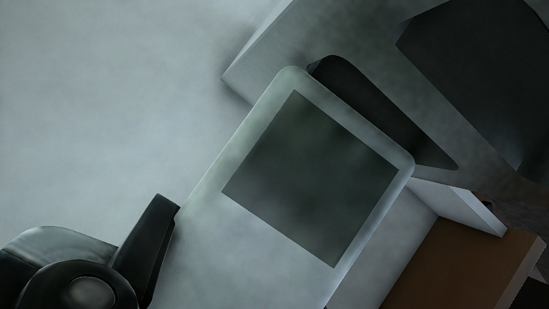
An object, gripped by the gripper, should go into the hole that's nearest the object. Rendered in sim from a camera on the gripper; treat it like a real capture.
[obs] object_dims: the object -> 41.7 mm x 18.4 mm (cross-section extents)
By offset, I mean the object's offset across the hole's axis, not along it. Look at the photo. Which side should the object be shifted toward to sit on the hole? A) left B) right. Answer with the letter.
B
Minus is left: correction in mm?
7.5 mm
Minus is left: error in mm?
-7.5 mm
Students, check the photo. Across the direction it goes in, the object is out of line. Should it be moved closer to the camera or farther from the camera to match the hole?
Closer
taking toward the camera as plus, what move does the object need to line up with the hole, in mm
+5.0 mm
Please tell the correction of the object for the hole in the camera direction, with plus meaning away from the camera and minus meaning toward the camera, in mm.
-5.0 mm
